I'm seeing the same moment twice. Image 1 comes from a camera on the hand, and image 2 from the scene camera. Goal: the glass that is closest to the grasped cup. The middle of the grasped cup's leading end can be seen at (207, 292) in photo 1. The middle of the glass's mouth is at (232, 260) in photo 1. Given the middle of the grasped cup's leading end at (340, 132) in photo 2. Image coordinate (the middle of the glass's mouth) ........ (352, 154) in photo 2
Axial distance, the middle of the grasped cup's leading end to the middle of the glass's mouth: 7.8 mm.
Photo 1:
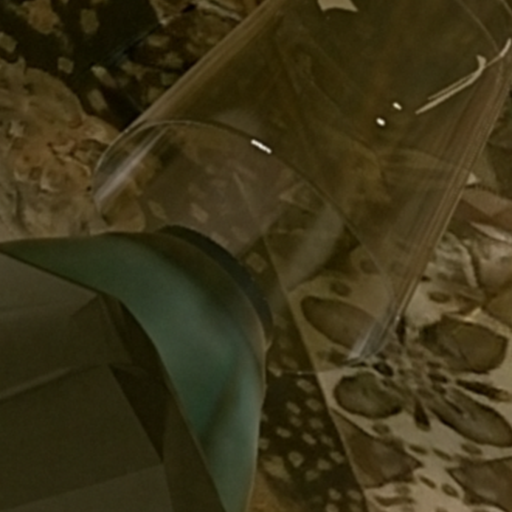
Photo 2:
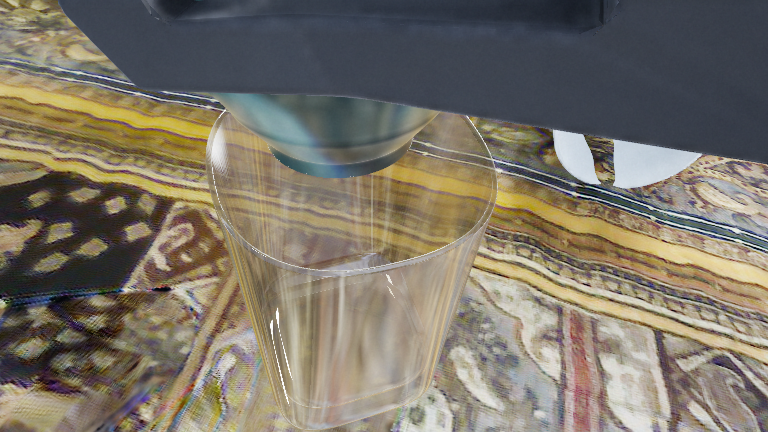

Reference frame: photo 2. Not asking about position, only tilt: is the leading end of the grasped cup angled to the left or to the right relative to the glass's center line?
Right

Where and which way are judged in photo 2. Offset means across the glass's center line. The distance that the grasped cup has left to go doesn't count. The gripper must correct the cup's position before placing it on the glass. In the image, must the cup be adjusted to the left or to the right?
To the right

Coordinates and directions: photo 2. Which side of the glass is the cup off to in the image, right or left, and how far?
Left, 3 mm

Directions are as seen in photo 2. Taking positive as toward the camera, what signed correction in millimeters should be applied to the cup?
-1 mm

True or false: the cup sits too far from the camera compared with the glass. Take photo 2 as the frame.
False

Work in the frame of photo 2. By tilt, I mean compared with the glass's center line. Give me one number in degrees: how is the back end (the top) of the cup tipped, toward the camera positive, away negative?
-7°

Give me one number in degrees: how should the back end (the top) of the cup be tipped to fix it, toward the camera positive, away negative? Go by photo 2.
+7°

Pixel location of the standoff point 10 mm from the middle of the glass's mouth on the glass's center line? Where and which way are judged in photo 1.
(207, 294)

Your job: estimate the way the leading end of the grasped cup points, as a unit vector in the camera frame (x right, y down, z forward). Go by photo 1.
[0.68, -0.60, 0.42]

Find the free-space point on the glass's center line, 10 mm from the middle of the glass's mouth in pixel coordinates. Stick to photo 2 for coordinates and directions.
(353, 121)

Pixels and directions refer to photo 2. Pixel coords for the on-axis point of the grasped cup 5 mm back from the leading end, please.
(339, 113)

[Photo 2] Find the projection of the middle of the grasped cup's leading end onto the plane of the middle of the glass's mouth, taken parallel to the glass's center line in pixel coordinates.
(340, 157)

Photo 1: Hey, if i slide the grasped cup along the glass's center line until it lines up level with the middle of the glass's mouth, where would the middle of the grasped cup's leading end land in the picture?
(226, 265)
